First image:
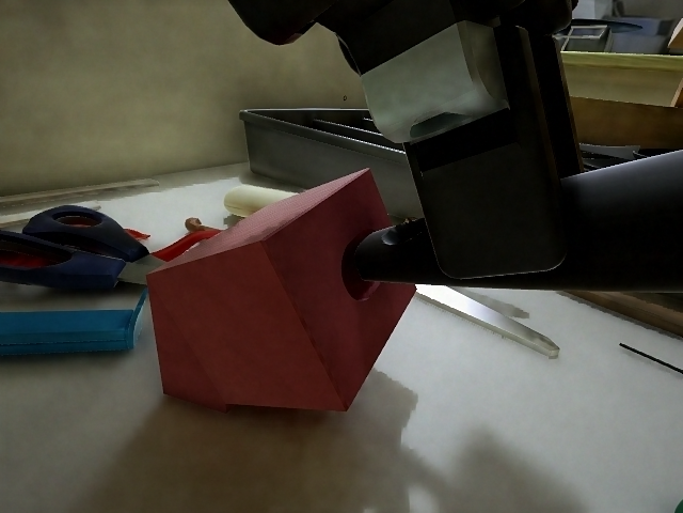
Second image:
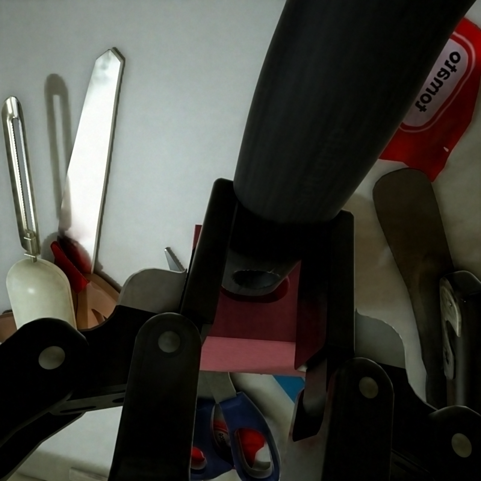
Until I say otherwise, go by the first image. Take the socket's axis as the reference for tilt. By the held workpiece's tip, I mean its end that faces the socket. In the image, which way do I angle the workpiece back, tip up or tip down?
Tip down

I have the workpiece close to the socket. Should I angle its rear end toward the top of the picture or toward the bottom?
Top

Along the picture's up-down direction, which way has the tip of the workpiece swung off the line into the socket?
Upward

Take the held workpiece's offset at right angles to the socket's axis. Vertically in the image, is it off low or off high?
High

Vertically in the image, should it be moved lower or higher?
Lower

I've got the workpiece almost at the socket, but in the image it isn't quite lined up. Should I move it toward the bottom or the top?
bottom

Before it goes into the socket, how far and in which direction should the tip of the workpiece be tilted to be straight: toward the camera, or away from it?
5° toward the camera

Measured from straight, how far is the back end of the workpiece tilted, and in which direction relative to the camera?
5°, toward the camera

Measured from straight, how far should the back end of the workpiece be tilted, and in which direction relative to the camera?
5°, away from the camera

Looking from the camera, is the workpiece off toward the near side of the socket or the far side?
Far side

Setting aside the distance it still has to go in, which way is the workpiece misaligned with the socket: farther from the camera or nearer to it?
Farther

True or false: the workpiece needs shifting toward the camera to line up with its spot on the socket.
True
